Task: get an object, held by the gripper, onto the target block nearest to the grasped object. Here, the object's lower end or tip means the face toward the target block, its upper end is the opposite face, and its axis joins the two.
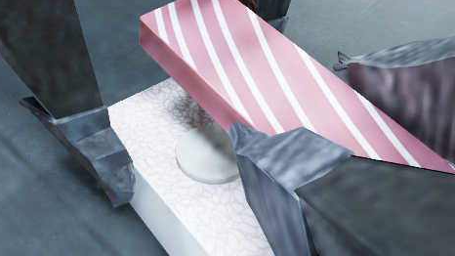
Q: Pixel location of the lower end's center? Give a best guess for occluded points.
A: [279, 121]

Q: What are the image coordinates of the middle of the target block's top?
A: [212, 150]

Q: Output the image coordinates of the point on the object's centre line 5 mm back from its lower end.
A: [285, 107]

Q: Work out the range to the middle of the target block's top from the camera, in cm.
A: 11.4 cm

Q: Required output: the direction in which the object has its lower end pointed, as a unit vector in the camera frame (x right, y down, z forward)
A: [-0.03, 0.65, 0.76]

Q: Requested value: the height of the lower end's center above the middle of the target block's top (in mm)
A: 13 mm

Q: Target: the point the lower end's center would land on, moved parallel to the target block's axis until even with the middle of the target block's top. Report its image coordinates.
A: [272, 161]

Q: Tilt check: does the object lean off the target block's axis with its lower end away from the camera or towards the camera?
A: Away

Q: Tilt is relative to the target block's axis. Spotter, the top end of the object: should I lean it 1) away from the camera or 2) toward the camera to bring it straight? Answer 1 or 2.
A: 1

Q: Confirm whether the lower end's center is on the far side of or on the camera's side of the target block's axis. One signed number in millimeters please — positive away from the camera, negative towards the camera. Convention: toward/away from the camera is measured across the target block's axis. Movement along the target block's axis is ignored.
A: -1
